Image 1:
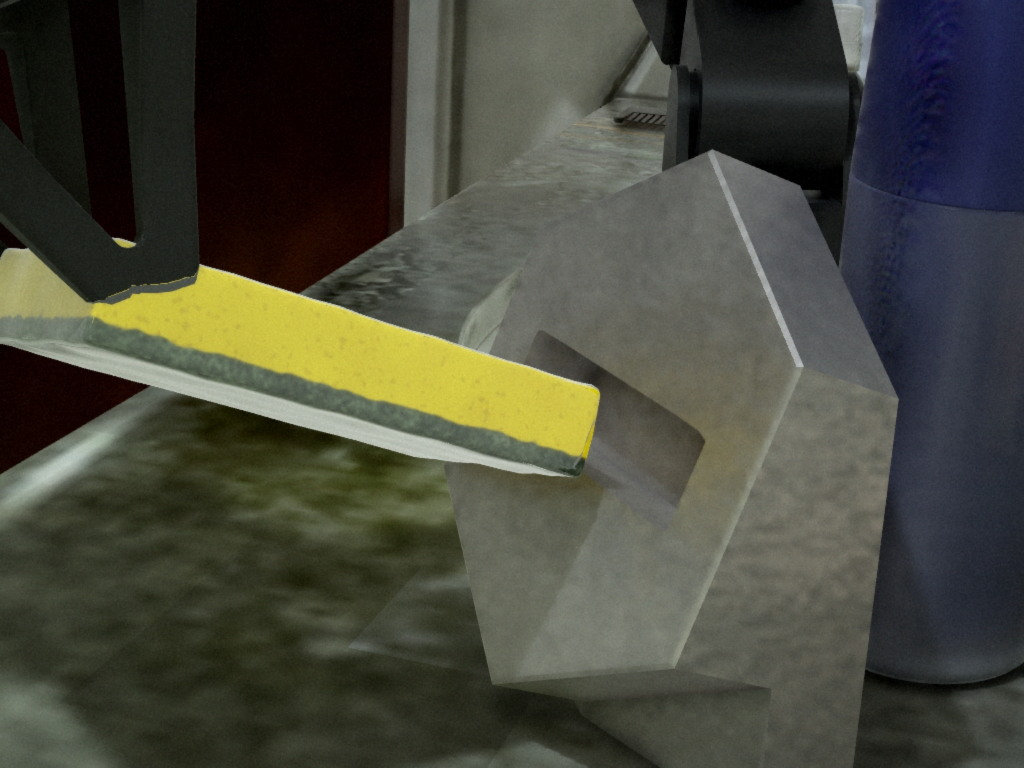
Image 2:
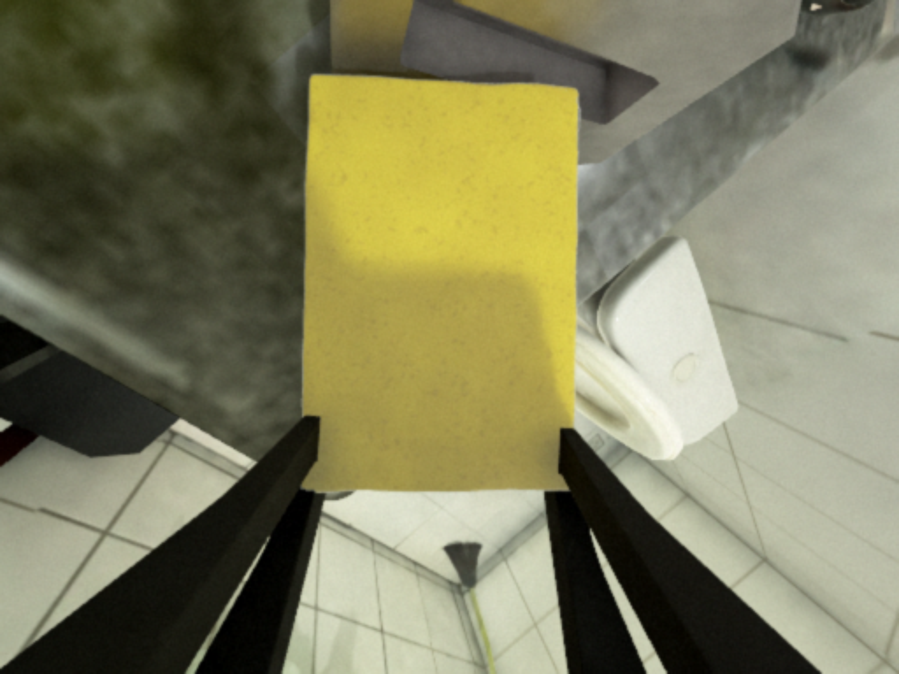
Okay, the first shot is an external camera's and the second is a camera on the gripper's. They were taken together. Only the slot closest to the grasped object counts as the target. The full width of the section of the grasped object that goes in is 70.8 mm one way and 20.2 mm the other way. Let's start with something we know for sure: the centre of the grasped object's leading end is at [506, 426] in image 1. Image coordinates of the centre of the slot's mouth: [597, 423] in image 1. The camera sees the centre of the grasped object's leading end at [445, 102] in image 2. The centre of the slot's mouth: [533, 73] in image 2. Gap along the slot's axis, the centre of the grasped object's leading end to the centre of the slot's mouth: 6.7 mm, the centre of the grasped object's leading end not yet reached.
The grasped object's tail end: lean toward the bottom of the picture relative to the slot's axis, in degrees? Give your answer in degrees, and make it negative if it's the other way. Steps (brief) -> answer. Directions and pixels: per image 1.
Leading end at [506, 426]
50 mm back along its center line: [304, 368]
If it were straight, that would be at [304, 369]
The difference has a component of 0.9 px toward the top of the picture
At about 4.92 px/mm, that's 0.9 / 4.92 = 0.2 mm
Its tail end leans asin(0.2 / 50) = 0° that way
Final answer: 0
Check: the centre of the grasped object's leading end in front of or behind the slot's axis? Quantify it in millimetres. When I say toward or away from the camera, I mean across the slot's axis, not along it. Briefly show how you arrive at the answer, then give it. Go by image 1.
Image 1: leading end at [506, 426], slot at [597, 423]
Image 2: leading end at [445, 102], slot at [533, 73]
Let g be the gap along the axis, d the offset away from image 1's camera, and s the offset downward in image 1
s ≈ 6.0 mm
In image 1 it looks 18.9 mm out along the axis: 0.83 g + 0.56 d - 0.01 s = 18.9
In image 2 it looks -24.4 mm across the axis (right is positive): -0.93 d - 0.37 s = -24.4
Solving: g = 6.8 mm, d = 23.8 mm
Final answer: behind, 23.8 mm
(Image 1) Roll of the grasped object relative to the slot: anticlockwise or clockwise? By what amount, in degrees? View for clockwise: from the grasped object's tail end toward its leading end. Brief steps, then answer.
Across its leading end, its midline runs from [495, 470] to [516, 381]
Matched to the slot, that would run from [489, 467] to [522, 384]
So it's rolled about 17° anticlockwise
Final answer: anticlockwise, 17 degrees
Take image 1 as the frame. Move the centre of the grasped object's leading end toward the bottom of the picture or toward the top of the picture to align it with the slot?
up
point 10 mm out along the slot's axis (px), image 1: [558, 411]
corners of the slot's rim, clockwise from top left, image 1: [538, 327], [708, 435], [666, 535], [504, 412]
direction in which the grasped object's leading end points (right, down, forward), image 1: [0.82, 0.25, 0.52]
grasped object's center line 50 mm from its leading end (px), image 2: [442, 278]
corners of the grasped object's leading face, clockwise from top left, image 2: [306, 67], [582, 80], [554, 130], [331, 121]
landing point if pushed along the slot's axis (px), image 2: [445, 79]
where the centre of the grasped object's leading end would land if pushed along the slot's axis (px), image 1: [530, 433]
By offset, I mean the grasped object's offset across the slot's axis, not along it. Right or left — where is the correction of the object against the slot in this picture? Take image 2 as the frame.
Right
